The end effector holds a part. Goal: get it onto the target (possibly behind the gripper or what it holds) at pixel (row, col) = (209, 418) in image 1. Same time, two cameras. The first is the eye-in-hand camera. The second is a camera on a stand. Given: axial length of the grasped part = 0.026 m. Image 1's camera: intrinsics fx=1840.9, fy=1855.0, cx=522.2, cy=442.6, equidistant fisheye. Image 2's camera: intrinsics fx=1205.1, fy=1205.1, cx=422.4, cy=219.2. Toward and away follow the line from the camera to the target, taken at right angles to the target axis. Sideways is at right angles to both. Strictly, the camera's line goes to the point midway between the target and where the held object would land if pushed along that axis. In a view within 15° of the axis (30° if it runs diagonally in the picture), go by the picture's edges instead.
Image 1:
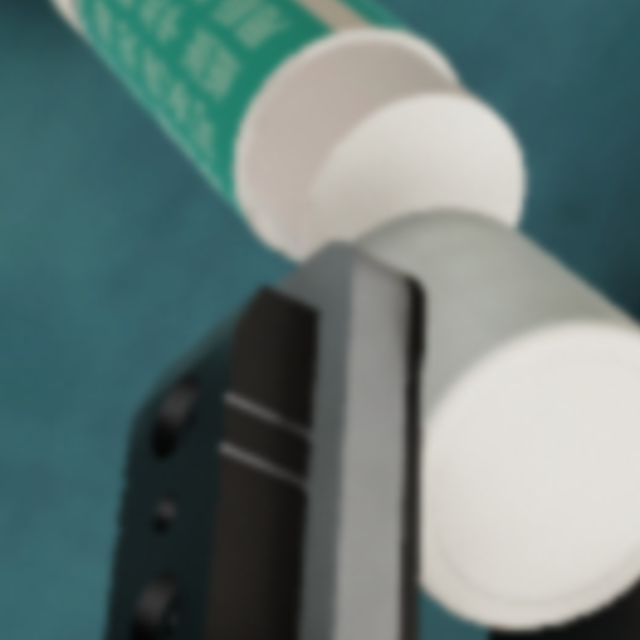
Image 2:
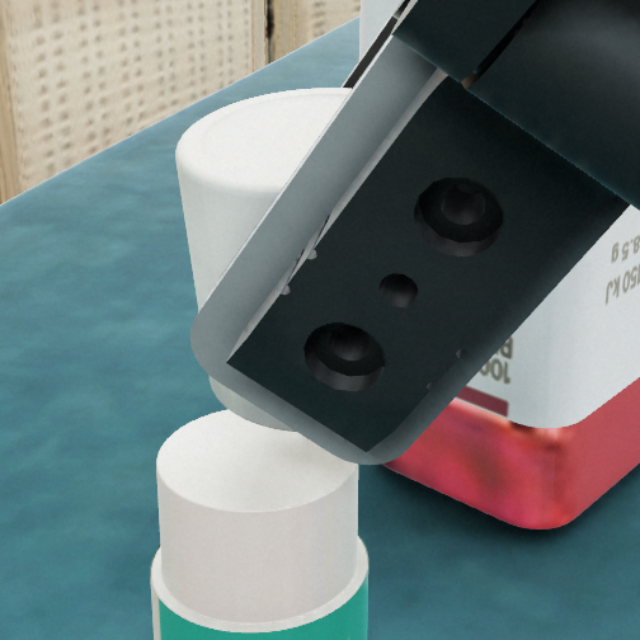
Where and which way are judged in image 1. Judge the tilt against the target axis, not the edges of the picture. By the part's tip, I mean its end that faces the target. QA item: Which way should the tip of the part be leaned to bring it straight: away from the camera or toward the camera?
The tip should be leaned 7° toward the camera.

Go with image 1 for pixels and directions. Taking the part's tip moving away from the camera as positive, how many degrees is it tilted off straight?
7°

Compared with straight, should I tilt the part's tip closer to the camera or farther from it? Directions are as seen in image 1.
Closer to the camera.

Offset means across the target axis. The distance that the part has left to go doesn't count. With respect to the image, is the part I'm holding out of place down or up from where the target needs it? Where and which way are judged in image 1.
down
